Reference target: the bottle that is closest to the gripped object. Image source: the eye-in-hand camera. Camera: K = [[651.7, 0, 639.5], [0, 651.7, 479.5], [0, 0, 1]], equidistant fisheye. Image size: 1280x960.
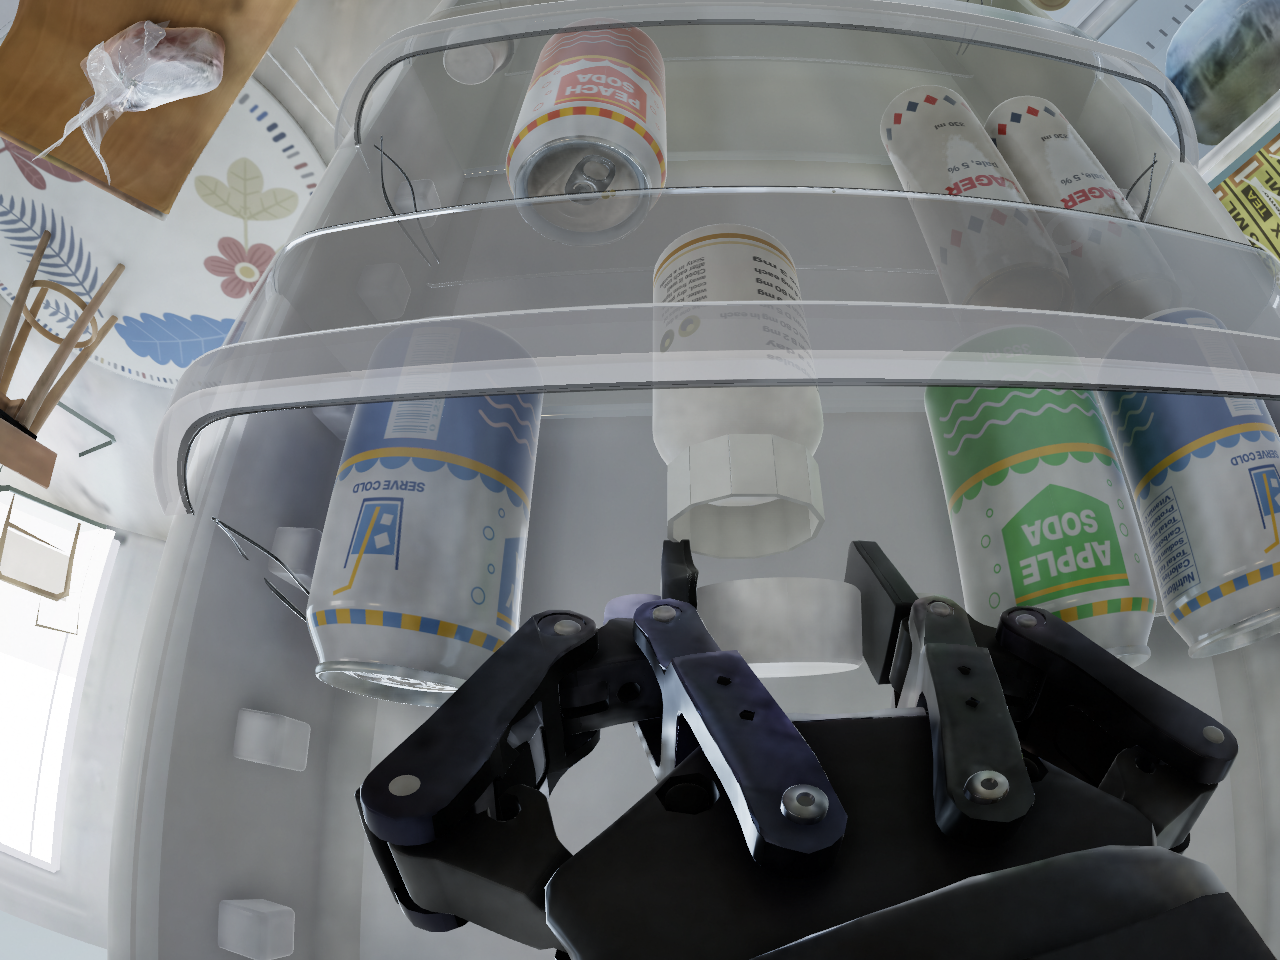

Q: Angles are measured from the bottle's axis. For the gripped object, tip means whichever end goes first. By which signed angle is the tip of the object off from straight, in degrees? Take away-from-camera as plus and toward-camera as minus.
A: -6°
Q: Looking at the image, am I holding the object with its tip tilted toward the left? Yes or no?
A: No
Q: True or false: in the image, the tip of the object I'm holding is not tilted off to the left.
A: True
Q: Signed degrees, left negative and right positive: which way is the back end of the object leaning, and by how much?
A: -2°
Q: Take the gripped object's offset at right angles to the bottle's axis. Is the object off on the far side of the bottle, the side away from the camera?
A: Yes
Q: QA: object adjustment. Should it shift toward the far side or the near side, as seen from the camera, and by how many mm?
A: Near side, 13.8 mm
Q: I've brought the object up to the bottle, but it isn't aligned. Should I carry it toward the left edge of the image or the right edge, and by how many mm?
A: The left edge, 5.8 mm
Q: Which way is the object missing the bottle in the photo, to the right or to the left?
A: It's missing it to the right.
